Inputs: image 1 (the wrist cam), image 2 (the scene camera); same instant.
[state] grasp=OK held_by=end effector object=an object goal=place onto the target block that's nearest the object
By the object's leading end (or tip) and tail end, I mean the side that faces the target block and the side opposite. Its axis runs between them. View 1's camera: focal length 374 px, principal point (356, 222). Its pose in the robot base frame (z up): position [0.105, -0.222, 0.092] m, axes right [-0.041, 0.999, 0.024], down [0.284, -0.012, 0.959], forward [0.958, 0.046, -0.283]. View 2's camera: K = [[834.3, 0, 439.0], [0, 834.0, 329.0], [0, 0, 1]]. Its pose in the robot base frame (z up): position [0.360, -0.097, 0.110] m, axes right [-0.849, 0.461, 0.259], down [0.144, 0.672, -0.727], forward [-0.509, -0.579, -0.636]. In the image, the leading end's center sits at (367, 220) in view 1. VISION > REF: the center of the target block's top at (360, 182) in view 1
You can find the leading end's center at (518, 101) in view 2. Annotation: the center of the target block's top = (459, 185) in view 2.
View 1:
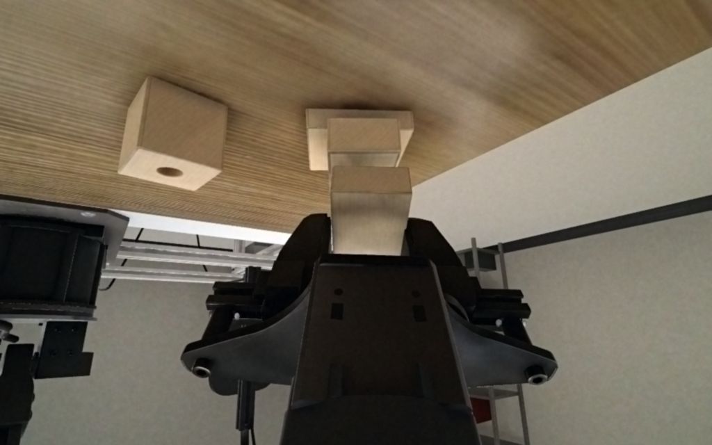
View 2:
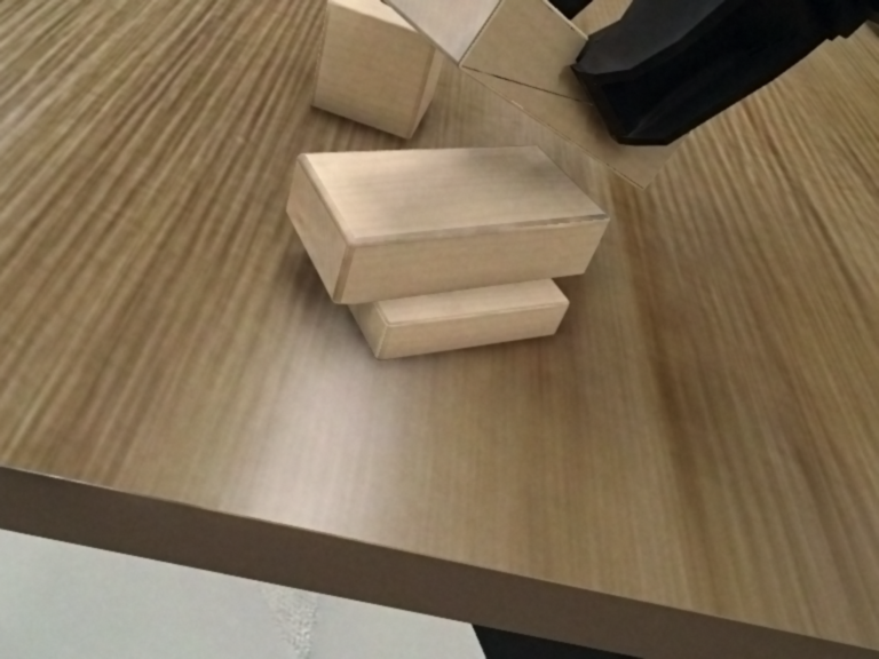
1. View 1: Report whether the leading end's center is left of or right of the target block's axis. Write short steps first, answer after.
Leading end at (367, 220), target block at (360, 182)
Gap along the axis ≈ 20.0 mm
Pushed straight on, it lands at (366, 177)
Its miss has a component of 5.7 px right
Scale that way ≈ 2.18 px/mm
Offset = 5.7 / 2.18 = 2.6 mm
Answer: right
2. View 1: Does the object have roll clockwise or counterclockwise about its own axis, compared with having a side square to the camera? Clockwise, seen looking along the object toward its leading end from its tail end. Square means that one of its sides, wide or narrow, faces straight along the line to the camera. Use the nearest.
clockwise
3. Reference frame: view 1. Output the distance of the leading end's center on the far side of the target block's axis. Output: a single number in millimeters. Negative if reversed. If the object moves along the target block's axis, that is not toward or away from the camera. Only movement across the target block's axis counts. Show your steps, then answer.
View 1: leading end at (367, 220), target block at (360, 182)
View 2: leading end at (518, 101), target block at (459, 185)
Let g be the gap along the axis, d the offset away from view 1's camera, and s the offset to the right in view 1
s ≈ 2.6 mm
In view 1 it looks 16.5 mm out along the axis: 0.92 g + 0.38 d = 16.5
In view 2 it looks 5.6 mm across the axis (right is positive): -0.73 d + 0.68 s = 5.6
Solving: g = 20.1 mm, d = -5.2 mm
Answer: -5.2
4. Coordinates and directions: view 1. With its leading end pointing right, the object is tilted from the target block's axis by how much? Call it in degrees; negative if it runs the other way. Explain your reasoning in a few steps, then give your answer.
Leading end at (367, 220)
10 mm back along its center line: (367, 237)
If it were straight, that would be at (368, 242)
The difference has a component of 0.4 px left
At about 2.36 px/mm, that's 0.4 / 2.36 = 0.2 mm
Its tail end leans asin(0.2 / 10) = 1° that way, so its leading end points right
Answer: 1
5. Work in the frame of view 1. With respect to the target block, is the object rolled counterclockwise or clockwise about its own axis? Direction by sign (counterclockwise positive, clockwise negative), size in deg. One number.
1
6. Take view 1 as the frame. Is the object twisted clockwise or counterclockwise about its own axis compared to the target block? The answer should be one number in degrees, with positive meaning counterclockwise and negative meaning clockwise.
1
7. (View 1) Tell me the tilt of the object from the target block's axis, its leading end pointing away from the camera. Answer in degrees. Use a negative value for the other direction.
26
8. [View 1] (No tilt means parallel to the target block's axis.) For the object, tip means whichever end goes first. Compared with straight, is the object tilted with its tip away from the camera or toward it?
It's tilted with its tip away from the camera.
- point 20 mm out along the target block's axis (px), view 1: (361, 223)
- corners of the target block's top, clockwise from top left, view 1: (326, 152), (402, 152), (384, 203), (330, 204)
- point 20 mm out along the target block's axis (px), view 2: (488, 95)
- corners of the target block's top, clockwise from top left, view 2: (291, 150), (539, 141), (614, 217), (352, 243)
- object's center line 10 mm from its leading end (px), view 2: (551, 56)
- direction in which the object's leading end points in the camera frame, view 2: [-0.59, 0.75, 0.32]
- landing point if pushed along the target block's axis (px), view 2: (487, 190)
